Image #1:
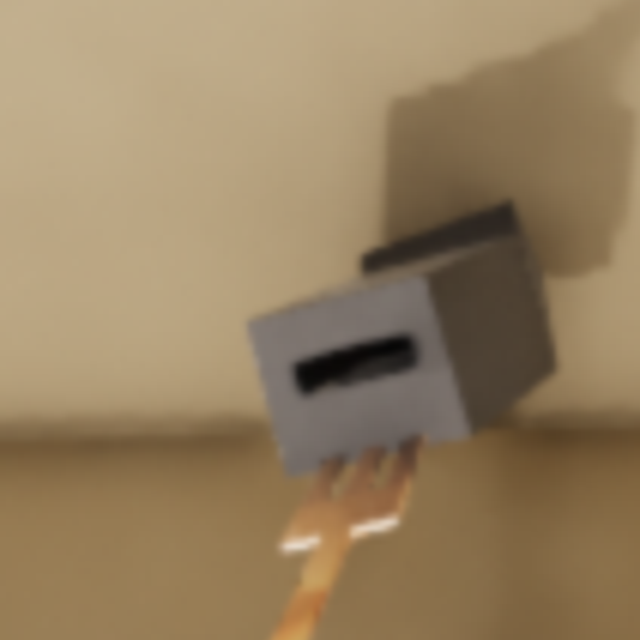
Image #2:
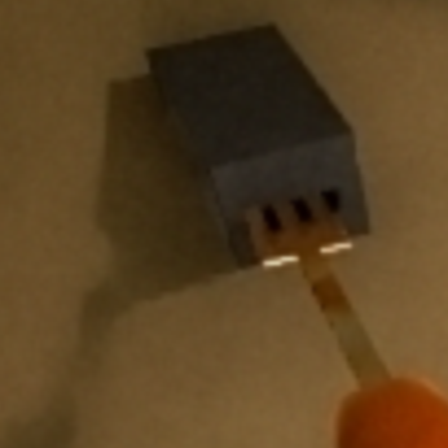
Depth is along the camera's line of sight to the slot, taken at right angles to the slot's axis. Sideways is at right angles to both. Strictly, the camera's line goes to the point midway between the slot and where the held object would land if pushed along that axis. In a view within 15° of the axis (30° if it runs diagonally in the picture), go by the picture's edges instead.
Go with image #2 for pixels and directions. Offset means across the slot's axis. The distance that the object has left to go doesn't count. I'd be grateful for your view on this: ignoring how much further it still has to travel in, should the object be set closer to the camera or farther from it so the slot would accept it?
farther

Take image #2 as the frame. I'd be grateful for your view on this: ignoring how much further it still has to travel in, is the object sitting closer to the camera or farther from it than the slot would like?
closer

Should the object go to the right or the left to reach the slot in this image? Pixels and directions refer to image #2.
The right

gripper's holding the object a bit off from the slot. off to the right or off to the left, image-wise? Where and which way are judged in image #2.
to the left

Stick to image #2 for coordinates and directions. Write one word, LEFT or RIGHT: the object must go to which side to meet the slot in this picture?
RIGHT

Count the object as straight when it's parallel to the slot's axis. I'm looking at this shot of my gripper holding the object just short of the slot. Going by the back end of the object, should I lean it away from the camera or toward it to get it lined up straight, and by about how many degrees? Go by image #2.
Away from the camera, 14°

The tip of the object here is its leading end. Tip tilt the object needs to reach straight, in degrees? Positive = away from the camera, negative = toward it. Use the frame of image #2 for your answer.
-14°

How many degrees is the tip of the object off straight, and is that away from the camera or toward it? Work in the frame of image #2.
14°, away from the camera
